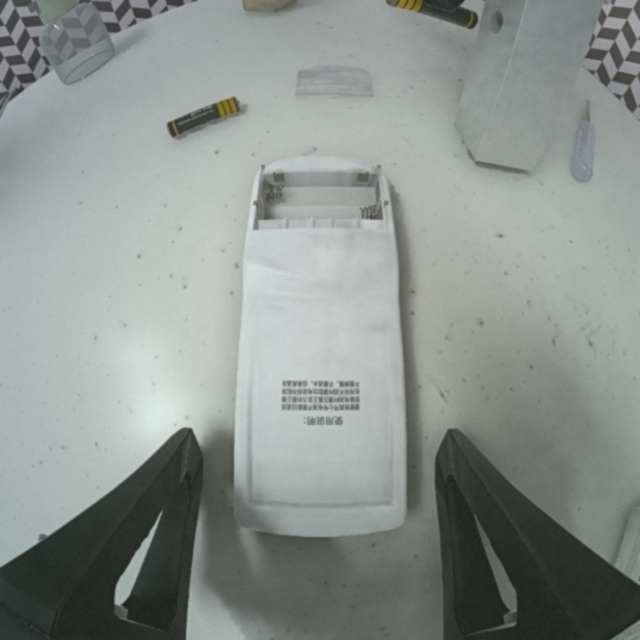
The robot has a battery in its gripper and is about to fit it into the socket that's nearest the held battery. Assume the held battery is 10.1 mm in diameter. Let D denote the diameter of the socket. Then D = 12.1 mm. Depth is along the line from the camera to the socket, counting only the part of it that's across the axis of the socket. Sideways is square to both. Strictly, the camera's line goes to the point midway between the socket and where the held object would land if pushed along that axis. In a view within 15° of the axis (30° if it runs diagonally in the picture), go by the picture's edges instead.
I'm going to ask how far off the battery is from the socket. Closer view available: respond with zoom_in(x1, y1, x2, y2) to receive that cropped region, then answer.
zoom_in(390, 0, 520, 130)
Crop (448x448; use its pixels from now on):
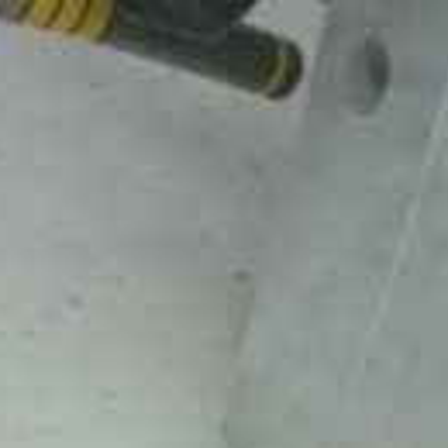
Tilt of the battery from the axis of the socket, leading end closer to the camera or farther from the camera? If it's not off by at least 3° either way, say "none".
farther
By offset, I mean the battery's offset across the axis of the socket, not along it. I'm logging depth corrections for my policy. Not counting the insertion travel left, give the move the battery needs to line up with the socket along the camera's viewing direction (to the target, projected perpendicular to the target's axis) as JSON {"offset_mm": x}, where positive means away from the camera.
{"offset_mm": -6.8}
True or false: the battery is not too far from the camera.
False
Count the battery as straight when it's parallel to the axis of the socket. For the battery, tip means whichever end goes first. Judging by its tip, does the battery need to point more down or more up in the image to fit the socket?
up
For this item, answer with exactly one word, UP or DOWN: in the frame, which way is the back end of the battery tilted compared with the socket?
UP
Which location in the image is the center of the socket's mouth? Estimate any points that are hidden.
(366, 76)
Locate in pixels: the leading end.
(285, 72)
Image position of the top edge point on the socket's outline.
(374, 37)
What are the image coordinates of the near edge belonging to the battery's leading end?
(307, 79)
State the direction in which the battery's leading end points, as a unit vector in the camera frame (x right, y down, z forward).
[0.96, -0.15, 0.22]
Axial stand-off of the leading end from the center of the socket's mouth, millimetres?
8.6 mm
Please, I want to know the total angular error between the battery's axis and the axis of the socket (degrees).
15.1
